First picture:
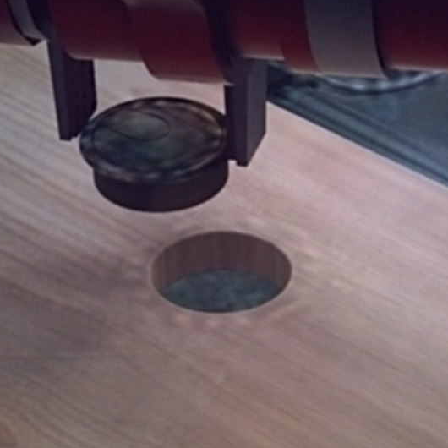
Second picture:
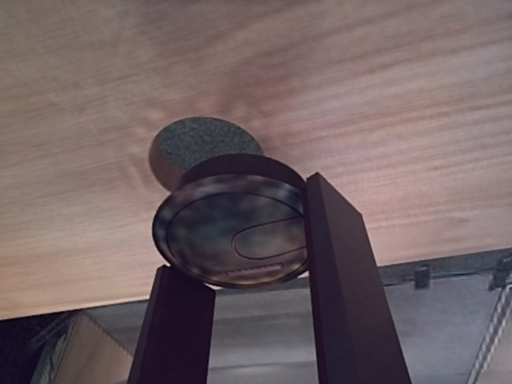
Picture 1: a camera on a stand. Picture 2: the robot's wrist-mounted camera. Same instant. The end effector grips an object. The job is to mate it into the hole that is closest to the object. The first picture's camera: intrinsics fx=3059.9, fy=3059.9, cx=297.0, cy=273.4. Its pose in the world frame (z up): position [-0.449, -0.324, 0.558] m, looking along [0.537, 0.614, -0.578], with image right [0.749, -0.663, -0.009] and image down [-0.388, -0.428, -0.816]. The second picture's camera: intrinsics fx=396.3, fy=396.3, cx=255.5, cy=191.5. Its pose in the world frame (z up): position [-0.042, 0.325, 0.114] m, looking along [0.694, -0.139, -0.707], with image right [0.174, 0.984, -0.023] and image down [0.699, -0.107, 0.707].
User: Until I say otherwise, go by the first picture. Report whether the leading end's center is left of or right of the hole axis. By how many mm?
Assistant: left, 17.6 mm

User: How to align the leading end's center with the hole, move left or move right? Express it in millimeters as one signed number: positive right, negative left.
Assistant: +17.6

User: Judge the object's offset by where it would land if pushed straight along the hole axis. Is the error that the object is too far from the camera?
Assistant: Yes

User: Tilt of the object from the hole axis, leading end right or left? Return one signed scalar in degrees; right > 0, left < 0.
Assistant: +1

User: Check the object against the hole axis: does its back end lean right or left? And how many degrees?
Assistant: left, 1°
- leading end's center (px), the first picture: [161, 175]
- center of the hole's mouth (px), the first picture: [220, 270]
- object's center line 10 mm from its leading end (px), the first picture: [159, 148]
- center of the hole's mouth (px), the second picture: [207, 166]
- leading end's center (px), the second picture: [243, 206]
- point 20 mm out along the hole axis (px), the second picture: [201, 204]
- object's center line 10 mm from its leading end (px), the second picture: [241, 232]
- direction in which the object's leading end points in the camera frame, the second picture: [0.01, -0.70, 0.71]
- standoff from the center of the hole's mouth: 31.7 mm
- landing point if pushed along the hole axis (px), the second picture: [247, 142]
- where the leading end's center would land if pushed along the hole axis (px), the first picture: [164, 258]

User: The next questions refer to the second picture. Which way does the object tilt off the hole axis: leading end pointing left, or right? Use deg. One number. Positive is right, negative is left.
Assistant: 0
